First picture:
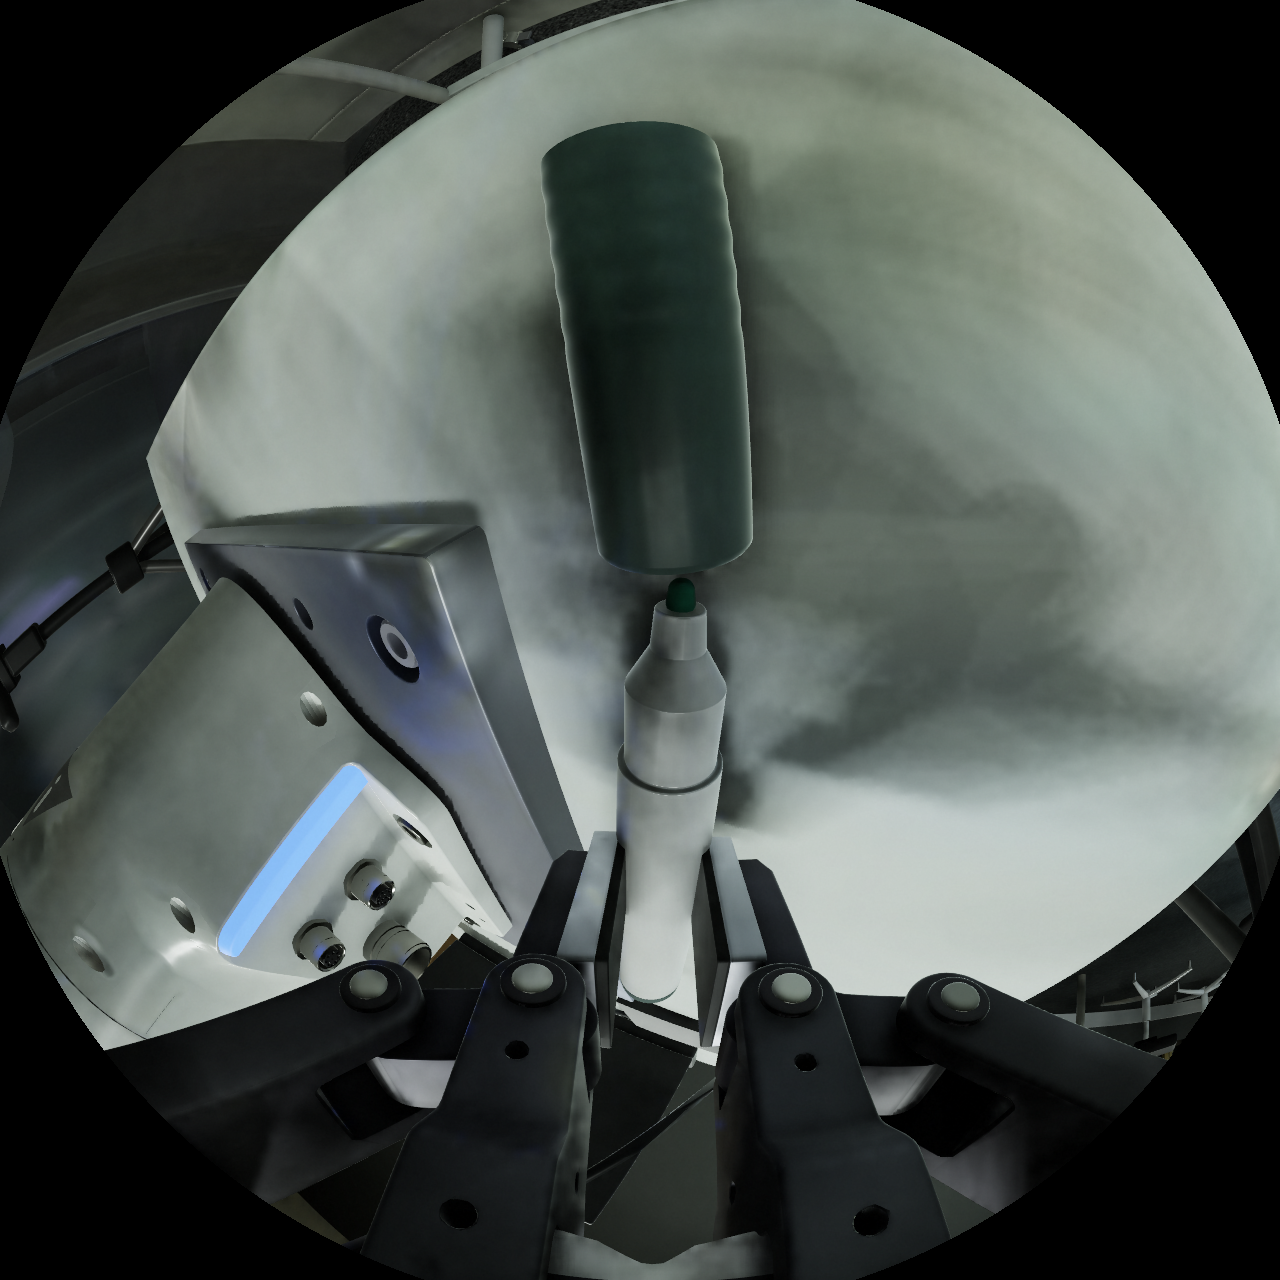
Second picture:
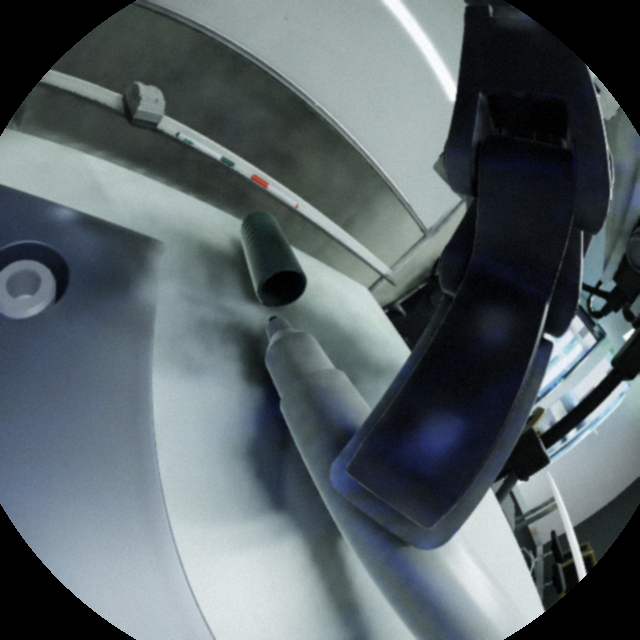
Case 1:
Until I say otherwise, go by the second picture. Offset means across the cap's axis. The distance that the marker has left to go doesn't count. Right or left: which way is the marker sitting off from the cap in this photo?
left
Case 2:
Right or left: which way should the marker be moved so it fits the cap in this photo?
right
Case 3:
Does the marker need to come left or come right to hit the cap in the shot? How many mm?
Right, 6.4 mm
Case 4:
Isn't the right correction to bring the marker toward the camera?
Yes
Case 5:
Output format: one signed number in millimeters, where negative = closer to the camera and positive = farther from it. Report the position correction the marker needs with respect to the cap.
-2.3
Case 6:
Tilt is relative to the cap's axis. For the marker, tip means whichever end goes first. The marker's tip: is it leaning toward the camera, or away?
away
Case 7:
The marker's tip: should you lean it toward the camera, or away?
toward
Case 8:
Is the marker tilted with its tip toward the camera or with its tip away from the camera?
It's tilted 10° with its tip away from the camera.
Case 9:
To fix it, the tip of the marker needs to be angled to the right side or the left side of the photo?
It needs to be angled to the right side.
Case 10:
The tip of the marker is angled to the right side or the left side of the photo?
It is angled to the left side.
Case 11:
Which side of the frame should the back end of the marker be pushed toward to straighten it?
Left
